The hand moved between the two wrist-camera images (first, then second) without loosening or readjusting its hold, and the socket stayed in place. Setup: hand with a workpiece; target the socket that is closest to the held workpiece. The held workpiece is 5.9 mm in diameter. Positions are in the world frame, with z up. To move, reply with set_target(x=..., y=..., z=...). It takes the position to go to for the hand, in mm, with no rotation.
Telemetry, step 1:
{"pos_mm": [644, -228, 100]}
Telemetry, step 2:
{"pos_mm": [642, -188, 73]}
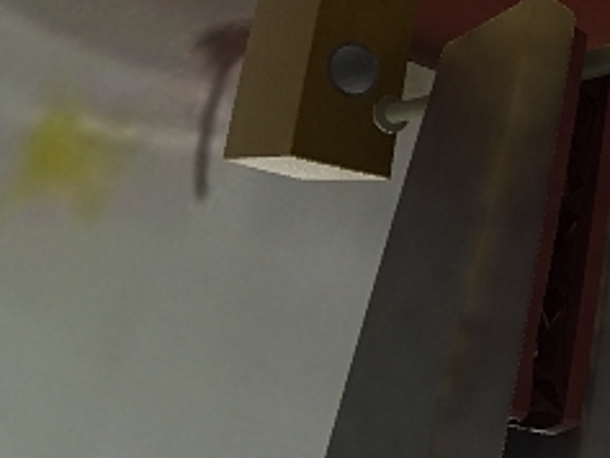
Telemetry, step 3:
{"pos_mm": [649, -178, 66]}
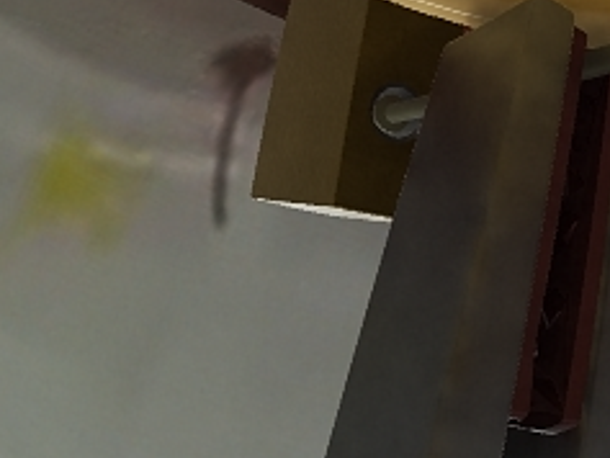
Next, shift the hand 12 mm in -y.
set_target(x=649, y=-190, z=66)
